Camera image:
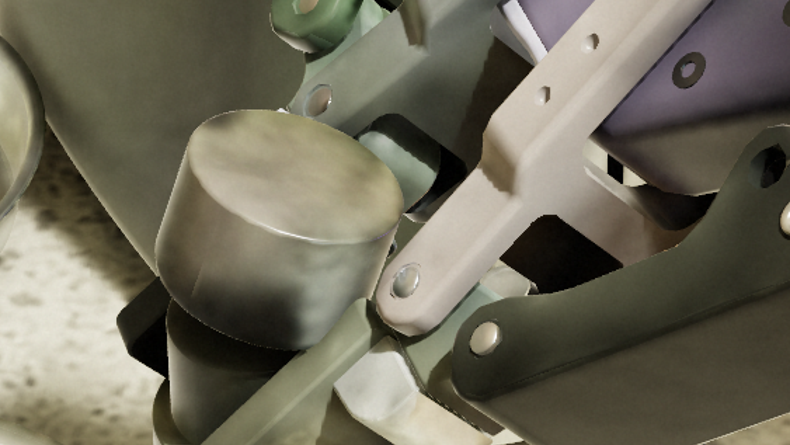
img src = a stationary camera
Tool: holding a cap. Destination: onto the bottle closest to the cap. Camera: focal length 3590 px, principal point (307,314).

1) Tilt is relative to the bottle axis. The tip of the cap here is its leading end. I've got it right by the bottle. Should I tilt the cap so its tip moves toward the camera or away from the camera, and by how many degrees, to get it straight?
Tip away from the camera, 6°
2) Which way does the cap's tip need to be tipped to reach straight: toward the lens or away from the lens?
Away from the lens, by 6°.
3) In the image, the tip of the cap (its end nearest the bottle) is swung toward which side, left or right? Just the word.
left
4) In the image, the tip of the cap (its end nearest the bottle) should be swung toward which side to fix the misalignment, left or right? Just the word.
right
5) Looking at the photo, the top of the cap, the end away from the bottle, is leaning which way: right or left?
right
